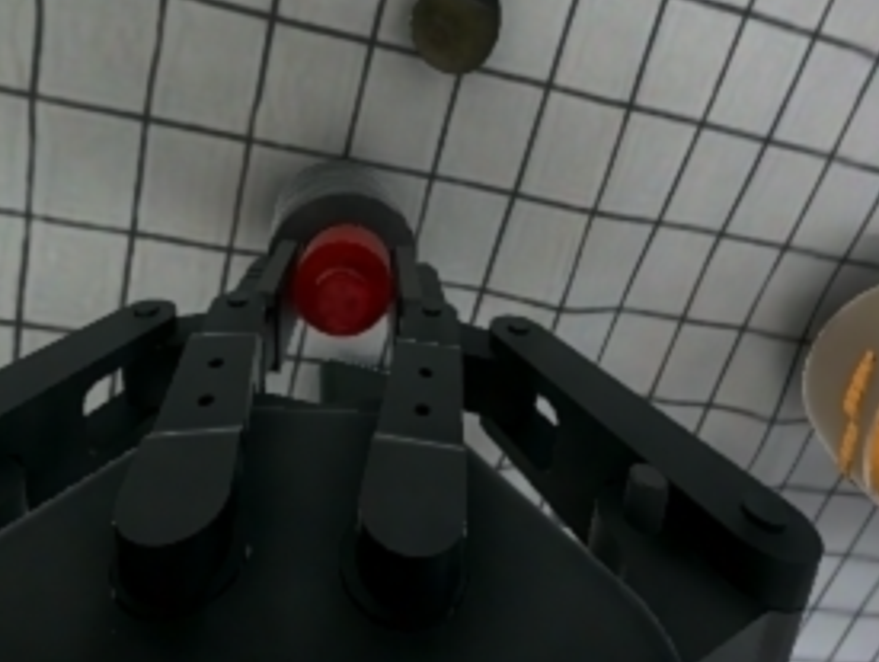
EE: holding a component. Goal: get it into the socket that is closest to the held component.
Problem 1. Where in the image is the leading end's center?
[346, 267]
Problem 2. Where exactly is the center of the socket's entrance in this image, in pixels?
[343, 264]
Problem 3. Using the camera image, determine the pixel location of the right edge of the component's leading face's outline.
[390, 261]
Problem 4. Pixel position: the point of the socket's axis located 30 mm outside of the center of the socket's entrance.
[351, 313]
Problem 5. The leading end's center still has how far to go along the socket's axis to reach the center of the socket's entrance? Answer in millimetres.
8 mm
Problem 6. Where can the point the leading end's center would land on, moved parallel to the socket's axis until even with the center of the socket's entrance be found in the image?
[344, 257]
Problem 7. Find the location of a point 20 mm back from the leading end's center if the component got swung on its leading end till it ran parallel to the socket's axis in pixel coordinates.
[351, 300]
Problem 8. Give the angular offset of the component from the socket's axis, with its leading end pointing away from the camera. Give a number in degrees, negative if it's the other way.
11
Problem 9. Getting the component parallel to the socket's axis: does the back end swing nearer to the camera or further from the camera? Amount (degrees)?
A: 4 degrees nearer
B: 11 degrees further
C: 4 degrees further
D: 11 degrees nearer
B
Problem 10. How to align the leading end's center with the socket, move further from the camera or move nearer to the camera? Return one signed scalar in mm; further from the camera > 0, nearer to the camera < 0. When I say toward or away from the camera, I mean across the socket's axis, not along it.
3
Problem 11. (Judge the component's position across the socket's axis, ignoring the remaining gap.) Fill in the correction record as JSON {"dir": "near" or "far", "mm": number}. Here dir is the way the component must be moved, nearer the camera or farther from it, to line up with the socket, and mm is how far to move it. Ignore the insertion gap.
{"dir": "far", "mm": 3}
